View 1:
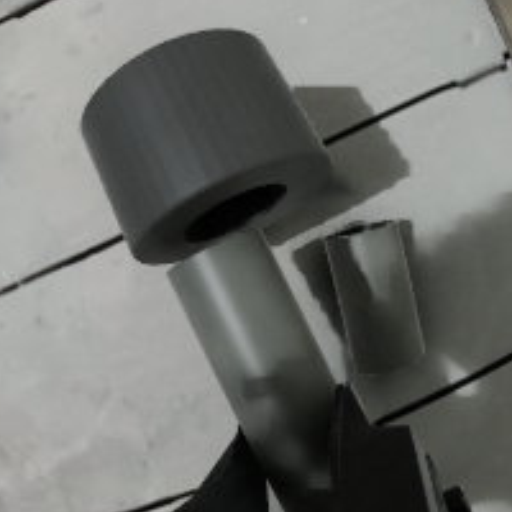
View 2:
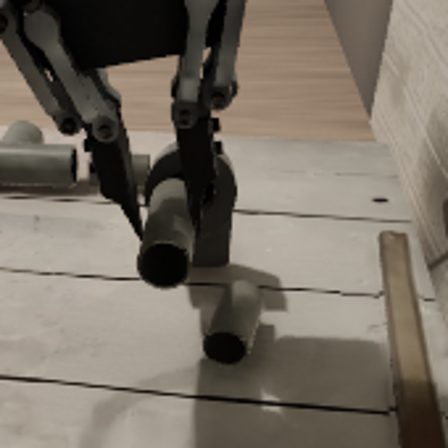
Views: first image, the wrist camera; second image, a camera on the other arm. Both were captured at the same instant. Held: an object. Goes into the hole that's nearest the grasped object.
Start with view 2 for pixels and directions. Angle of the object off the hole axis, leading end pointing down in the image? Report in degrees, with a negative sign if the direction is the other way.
-7
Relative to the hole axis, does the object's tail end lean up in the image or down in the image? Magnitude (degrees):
7° down
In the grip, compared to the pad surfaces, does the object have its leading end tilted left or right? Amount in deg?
0°
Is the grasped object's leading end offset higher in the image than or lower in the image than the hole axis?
lower
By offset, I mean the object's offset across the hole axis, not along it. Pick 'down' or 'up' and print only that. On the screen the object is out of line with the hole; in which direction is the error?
down
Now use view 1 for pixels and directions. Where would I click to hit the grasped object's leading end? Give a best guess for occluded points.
(213, 251)
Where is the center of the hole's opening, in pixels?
(235, 214)
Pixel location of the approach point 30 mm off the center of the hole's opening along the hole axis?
(301, 349)
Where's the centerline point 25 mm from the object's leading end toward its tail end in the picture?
(267, 360)
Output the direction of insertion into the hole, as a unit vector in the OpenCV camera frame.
[-0.41, -0.87, 0.27]
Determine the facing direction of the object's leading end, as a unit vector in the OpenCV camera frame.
[-0.44, -0.89, 0.15]
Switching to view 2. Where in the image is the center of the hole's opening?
(189, 193)
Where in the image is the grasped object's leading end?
(173, 200)
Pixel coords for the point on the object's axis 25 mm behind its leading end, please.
(170, 219)
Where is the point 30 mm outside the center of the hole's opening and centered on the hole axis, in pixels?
(188, 207)
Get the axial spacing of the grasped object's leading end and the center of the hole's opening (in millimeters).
4.0
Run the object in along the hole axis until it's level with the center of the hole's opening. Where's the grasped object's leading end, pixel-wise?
(174, 199)
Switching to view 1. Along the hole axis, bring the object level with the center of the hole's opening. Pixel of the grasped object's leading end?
(205, 234)
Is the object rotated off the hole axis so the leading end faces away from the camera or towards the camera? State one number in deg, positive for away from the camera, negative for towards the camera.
-7
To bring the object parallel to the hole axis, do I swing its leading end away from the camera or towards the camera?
away
